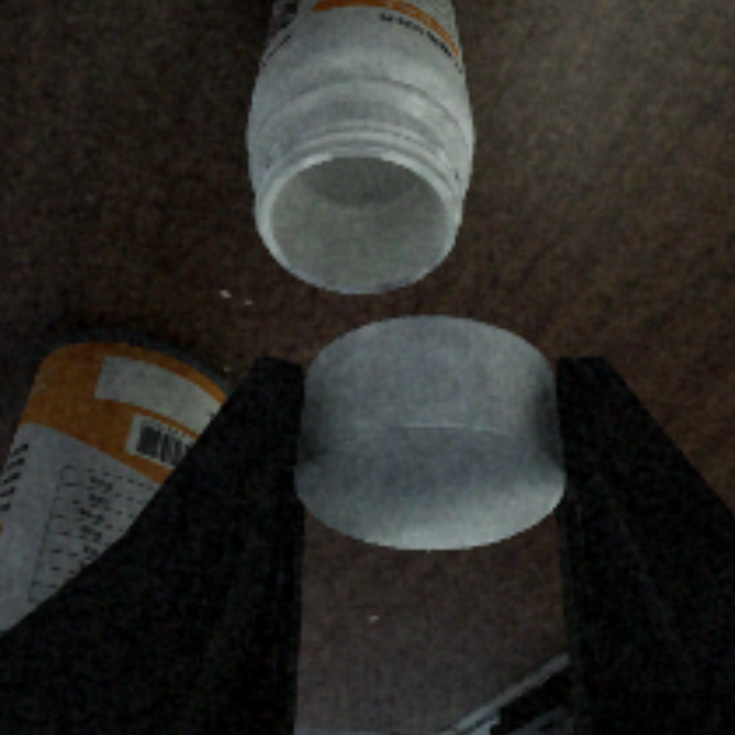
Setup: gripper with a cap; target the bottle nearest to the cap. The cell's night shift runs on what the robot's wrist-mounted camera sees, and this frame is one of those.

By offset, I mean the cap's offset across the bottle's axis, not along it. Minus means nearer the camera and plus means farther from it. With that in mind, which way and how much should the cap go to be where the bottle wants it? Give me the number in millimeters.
-13 mm

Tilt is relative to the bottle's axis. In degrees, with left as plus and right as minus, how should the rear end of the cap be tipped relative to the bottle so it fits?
-3°

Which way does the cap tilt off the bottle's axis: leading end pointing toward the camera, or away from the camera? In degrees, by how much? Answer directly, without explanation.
0°
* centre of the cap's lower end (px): (430, 393)
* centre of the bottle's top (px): (358, 227)
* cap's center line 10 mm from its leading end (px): (430, 461)
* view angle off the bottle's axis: 42°
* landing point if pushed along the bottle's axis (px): (422, 295)
